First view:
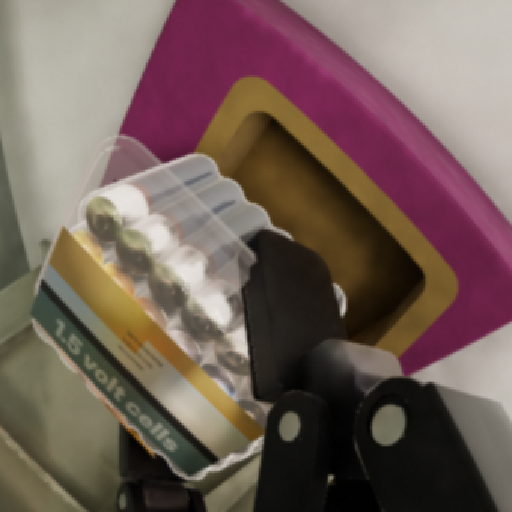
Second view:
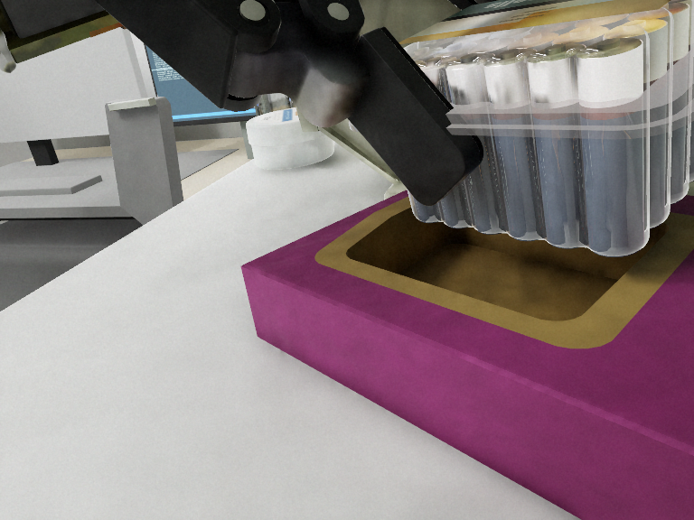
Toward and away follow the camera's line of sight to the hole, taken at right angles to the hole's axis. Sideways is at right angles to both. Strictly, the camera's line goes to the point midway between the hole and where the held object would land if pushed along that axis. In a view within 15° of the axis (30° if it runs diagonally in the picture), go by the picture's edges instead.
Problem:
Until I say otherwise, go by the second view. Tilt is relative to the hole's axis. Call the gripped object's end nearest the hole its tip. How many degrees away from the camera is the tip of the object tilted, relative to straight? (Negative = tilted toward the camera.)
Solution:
8°

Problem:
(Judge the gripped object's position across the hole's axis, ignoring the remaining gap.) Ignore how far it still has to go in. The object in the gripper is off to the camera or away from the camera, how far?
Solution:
Away from the camera, 9.6 mm.

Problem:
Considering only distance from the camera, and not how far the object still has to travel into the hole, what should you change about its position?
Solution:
Move it closer to the camera

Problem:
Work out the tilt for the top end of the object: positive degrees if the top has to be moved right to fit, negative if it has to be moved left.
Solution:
+7°

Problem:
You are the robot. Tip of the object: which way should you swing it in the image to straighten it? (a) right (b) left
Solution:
b

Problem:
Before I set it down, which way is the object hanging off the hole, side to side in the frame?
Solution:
Right
